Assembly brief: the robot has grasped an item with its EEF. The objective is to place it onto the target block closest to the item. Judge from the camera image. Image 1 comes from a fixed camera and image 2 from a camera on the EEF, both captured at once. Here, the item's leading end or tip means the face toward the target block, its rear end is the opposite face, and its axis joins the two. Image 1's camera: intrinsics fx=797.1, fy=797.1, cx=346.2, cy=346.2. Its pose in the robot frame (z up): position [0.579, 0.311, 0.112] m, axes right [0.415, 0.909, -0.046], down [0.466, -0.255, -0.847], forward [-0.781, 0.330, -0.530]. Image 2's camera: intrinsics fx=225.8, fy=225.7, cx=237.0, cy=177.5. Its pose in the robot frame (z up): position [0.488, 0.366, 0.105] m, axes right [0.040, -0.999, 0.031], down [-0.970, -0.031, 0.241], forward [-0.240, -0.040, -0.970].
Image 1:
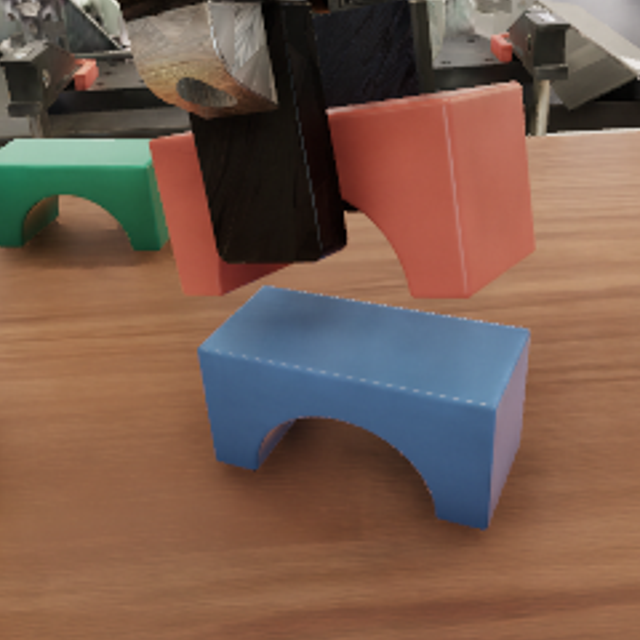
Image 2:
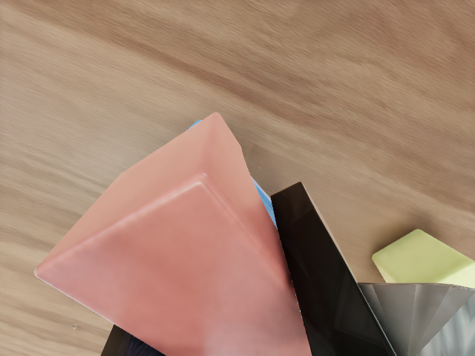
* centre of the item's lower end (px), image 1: (353, 275)
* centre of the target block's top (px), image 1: (363, 337)
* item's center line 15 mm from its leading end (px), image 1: (340, 194)
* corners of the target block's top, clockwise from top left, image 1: (192, 348), (263, 282), (533, 326), (496, 410)
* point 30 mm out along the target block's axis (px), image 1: (357, 192)
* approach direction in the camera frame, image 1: [0.05, 0.85, 0.53]
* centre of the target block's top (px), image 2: (226, 212)
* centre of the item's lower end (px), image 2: (234, 226)
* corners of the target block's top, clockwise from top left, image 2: (134, 175), (199, 117), (308, 245), (248, 289)
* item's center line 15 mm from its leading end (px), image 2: (234, 270)
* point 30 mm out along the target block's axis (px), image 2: (224, 263)
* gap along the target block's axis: 0.0151 m
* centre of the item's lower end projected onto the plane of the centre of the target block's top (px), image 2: (233, 207)
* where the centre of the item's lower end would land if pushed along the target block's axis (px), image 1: (356, 345)
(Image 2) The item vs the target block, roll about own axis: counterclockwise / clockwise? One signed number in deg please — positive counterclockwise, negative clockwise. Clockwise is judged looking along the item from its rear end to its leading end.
-8
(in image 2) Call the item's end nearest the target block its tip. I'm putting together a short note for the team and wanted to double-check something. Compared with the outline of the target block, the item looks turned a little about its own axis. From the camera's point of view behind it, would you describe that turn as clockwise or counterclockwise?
Clockwise
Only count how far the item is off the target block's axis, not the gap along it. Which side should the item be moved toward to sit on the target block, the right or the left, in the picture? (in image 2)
left
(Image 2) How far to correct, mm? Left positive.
2.5 mm
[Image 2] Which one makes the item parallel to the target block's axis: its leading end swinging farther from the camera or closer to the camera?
farther
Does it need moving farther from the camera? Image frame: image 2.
Yes.
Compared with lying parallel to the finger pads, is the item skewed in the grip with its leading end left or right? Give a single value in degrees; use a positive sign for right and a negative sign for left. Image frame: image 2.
0
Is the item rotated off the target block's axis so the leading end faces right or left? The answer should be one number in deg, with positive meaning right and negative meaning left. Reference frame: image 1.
6
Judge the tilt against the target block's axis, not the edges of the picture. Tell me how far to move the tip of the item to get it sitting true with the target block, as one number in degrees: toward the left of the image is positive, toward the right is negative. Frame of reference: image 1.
6°
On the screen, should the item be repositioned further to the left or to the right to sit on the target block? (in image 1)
It should be repositioned further to the right.
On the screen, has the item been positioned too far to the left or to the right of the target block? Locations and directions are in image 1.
It has been positioned too far to the left.
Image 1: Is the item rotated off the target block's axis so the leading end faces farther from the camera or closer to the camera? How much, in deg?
14 degrees closer
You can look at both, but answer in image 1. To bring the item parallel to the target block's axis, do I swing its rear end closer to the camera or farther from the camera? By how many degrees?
14 degrees closer
